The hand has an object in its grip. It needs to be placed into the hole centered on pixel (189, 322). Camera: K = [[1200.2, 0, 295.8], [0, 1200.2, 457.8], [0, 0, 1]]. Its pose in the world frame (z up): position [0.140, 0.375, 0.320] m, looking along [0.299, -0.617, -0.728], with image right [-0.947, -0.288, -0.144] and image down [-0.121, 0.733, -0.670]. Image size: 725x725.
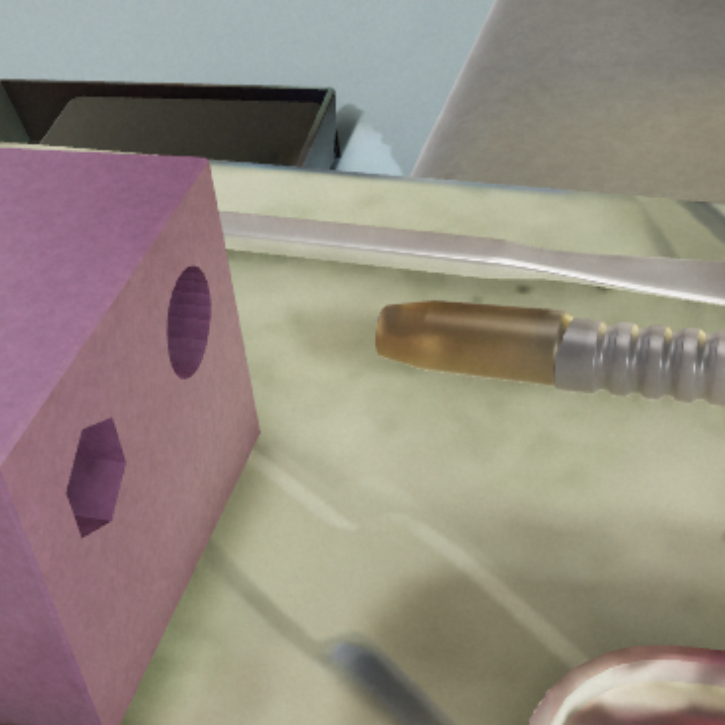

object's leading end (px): (380, 330)
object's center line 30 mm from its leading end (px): (661, 356)
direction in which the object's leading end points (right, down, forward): [-0.94, -0.12, 0.31]
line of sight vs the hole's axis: 67°
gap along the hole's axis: 18.4 mm
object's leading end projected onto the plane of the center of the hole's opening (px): (226, 316)
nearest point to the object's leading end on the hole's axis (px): (354, 338)
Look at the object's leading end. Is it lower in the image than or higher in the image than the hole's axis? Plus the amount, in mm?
higher, 1.1 mm
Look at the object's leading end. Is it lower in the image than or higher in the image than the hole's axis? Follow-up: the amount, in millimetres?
higher, 1.1 mm
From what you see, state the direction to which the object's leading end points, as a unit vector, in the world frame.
[1.00, -0.01, -0.01]
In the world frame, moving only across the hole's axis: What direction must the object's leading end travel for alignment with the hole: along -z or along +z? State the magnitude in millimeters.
+z, 6.4 mm
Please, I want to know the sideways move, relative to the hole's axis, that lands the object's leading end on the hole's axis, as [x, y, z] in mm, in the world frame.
[0.0, 8.4, 6.4]
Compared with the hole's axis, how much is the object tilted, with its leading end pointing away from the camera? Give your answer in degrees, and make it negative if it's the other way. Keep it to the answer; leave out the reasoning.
1
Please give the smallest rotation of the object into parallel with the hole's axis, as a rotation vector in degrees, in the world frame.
[0, -1, 1]
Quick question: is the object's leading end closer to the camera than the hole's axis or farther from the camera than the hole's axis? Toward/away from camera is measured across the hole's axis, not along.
farther
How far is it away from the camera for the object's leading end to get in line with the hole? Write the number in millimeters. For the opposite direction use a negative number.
-10.5
